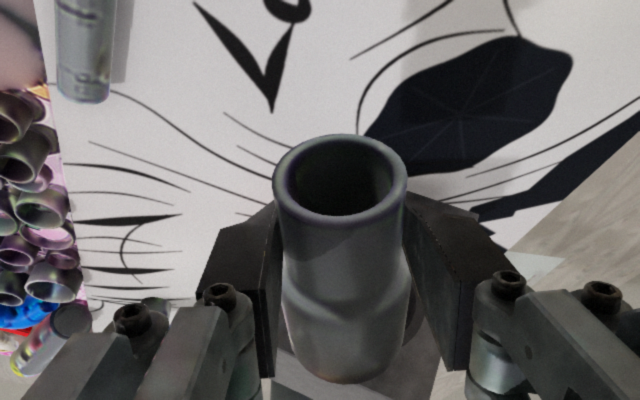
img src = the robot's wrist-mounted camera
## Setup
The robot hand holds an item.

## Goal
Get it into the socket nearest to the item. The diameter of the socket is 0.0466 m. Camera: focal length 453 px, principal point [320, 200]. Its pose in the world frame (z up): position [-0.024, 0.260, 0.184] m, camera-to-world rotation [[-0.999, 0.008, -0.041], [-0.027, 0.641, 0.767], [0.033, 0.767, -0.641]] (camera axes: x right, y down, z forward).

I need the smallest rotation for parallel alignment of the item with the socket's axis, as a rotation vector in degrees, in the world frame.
[-4, 0, -5]

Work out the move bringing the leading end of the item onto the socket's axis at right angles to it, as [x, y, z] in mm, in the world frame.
[-13.3, 0.0, -27.8]

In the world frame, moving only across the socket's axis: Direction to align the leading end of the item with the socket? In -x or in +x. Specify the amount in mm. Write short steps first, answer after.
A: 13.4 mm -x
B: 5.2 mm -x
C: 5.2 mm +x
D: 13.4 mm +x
Move right ≈ 5.7 mm, along [-0.97, 0.00, 0.26]
Move away from the camera ≈ 30.3 mm, along [-0.26, 0.00, -0.97]
x: 5.7 × -0.97 + 30.3 × -0.26 = -13.4 mm
So: A

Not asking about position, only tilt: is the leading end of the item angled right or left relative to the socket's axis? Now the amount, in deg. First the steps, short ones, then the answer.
Leading end at [345, 327]
50 mm back along its center line: [341, 245]
If it were straight, that would be at [357, 254]
The difference has a component of 17.6 px left
At about 3.4 px/mm, that's 17.6 / 3.4 = 5.2 mm
Its rear end leans asin(5.2 / 50) = 6° that way, so its leading end points right
So: 6° right

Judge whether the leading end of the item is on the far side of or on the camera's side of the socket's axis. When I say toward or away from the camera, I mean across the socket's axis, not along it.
Camera's side

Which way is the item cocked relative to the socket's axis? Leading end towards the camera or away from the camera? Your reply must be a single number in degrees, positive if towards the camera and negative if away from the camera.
2
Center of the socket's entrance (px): [365, 296]
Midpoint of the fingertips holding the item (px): [338, 205]
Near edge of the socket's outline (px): [357, 343]
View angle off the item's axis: 28°
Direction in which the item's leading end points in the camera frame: [0.07, 0.69, 0.72]
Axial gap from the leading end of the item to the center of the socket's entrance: 28.7 mm
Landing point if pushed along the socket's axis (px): [341, 355]
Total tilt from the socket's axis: 6°
